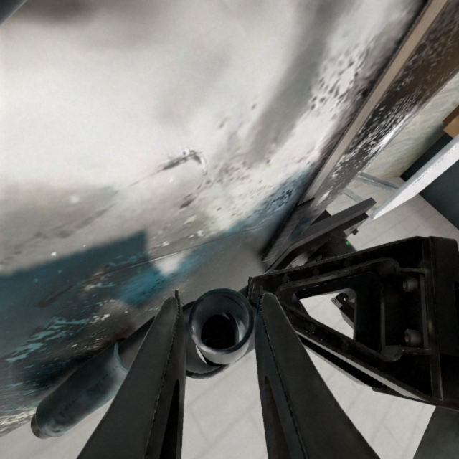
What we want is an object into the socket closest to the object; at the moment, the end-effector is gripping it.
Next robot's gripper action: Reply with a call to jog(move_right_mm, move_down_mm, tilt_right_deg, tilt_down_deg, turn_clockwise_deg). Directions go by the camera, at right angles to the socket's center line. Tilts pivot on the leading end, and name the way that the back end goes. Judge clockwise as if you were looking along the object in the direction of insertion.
jog(-8.5, 0.4, -3, 8, 0)
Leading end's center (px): [223, 335]
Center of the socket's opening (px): [201, 337]
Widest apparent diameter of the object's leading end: 56 px
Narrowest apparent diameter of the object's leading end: 53 px
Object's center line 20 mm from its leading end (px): [221, 322]
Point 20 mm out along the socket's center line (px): [191, 334]
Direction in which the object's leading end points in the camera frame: [0.01, 0.51, 0.86]
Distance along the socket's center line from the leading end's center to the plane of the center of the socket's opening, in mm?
Hard to tell from nearly end-on: probably 0 to 11 mm. A look from the side would settle it.
